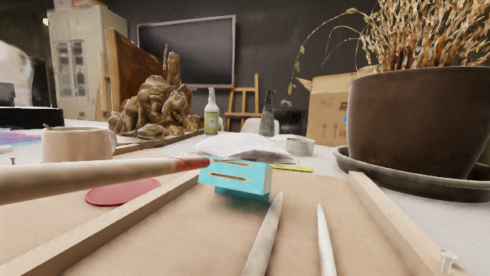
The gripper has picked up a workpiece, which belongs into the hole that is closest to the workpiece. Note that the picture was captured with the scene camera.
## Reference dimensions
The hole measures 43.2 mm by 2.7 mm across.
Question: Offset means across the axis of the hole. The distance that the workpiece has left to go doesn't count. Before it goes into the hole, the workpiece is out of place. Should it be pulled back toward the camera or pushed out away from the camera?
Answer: Pushed out
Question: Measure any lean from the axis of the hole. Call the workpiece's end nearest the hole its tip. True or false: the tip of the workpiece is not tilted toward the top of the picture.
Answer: False
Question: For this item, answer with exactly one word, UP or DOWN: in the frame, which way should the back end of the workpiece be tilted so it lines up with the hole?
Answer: UP
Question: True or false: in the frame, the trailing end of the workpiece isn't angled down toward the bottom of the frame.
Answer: False
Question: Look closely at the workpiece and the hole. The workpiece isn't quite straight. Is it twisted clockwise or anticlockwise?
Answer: anticlockwise
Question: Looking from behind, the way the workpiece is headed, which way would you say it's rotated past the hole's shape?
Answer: Counterclockwise.
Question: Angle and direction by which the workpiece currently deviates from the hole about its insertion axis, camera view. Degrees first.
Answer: 7° counterclockwise
